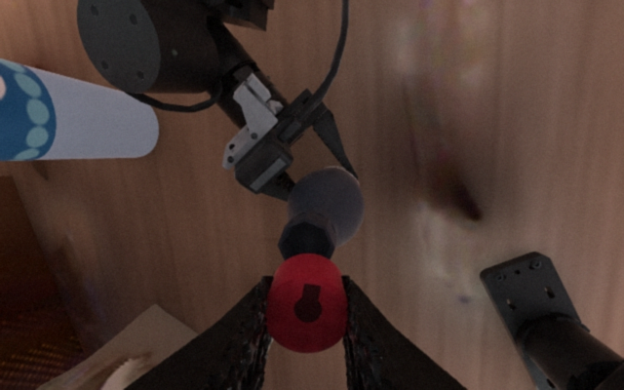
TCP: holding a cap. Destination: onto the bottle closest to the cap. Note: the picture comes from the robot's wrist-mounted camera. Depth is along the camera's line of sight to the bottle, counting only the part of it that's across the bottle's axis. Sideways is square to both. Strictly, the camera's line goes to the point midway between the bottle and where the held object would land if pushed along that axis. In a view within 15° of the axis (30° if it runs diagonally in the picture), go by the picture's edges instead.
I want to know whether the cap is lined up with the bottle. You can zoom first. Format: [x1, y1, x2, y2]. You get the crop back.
[210, 140, 440, 370]
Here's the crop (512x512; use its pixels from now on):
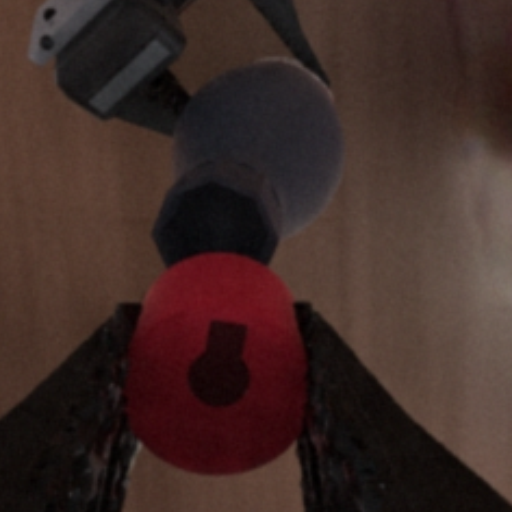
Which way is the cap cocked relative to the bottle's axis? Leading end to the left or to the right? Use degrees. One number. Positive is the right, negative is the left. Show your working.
Leading end at (219, 325)
10 mm back along its center line: (217, 359)
If it were straight, that would be at (209, 357)
The difference has a component of 8.6 px to the right
At about 5.63 px/mm, that's 8.6 / 5.63 = 1.5 mm
Its back end leans asin(1.5 / 10) = 9° that way, so its leading end points to the left
Final answer: -9
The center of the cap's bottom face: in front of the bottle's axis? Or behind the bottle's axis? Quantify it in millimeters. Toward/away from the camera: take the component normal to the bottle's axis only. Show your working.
Leading end at (219, 325), bottle at (213, 237)
Gap along the axis ≈ 4.6 mm
Pushed straight on, it lands at (224, 313)
Its miss has a component of 64.7 px away from the viewer
Scale that way ≈ 4.43 px/mm
Offset = 64.7 / 4.43 = 14.6 mm
Final answer: Behind, 14.6 mm
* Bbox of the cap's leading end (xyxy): [140, 251, 299, 395]
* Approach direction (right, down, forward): [0.17, -0.16, 0.97]
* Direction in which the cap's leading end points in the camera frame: [0.02, -0.19, 0.98]
